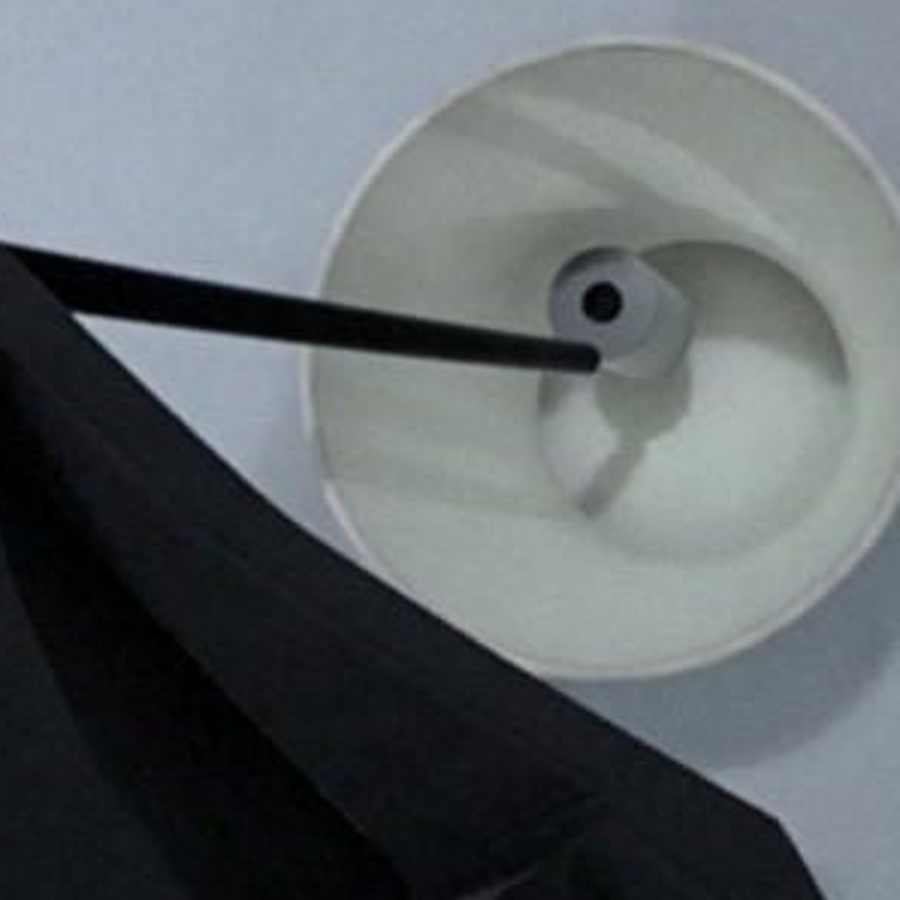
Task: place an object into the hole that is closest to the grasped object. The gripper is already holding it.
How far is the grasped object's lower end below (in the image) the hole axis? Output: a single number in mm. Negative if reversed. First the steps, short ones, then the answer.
Leading end at (585, 359), hole at (602, 302)
Gap along the axis ≈ 3.9 mm
Pushed straight in, it lands at (591, 362)
Its miss has a component of 58.1 px toward the bottom of the picture
Scale that way ≈ 6.96 px/mm
Offset = 58.1 / 6.96 = 8.3 mm
So: +8.3
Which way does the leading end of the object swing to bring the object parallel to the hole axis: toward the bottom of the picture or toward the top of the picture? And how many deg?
1° down
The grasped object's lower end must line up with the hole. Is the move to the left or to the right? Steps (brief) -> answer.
Leading end at (585, 359), hole at (602, 302)
Gap along the axis ≈ 3.9 mm
Pushed straight in, it lands at (591, 362)
Its miss has a component of 13.6 px to the left
Scale that way ≈ 6.85 px/mm
Offset = 13.6 / 6.85 = 2.0 mm
So: right
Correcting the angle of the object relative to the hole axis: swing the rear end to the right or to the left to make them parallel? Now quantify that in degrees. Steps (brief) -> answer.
Leading end at (585, 359)
50 mm back along its center line: (389, 333)
If it were straight, that would be at (479, 317)
The difference has a component of 94.4 px to the left
At about 8.94 px/mm, that's 94.4 / 8.94 = 10.6 mm
Its rear end leans asin(10.6 / 50) = 12° that way, so its leading end points to the right
So: 12° right
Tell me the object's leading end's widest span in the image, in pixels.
34
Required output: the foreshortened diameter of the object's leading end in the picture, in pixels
31
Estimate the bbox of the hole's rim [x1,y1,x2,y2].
[581, 281, 623, 323]
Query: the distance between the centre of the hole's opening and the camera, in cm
19.3 cm
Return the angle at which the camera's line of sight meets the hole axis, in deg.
14
